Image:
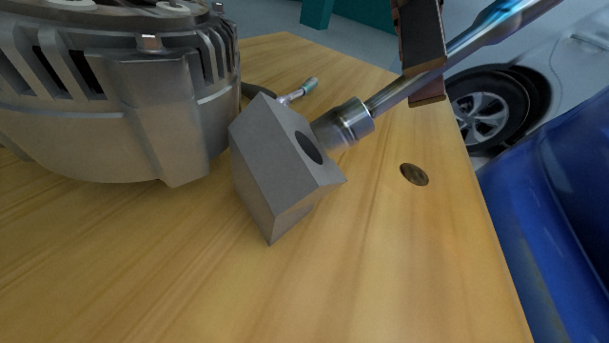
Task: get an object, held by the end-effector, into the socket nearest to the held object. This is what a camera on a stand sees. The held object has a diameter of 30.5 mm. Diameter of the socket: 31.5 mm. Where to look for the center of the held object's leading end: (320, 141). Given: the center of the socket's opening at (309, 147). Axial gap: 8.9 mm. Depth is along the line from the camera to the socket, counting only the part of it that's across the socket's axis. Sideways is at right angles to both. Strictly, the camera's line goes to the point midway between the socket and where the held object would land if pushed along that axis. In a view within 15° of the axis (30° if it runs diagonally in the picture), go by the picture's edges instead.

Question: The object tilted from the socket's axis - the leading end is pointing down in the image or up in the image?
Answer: up
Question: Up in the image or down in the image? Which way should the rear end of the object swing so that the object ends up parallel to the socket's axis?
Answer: up
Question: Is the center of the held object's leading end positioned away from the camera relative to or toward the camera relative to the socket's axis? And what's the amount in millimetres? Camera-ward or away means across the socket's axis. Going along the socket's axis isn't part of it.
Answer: Can't tell exactly from this view: probably between 2.0 mm toward and 10.0 mm away. I'd look again from closer, or from another side.
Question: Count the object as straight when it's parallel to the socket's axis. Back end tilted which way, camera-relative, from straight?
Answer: Away from the camera.
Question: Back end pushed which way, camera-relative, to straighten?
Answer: Toward the camera.
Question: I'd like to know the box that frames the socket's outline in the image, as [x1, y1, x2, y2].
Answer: [294, 130, 323, 164]
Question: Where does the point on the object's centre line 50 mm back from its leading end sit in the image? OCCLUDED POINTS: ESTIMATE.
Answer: (384, 101)
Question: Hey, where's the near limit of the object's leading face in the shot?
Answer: (318, 143)
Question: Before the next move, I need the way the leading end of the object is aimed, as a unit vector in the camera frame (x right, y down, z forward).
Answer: [-0.83, 0.49, 0.25]
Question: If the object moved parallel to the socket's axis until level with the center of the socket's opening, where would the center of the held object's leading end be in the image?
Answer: (311, 148)
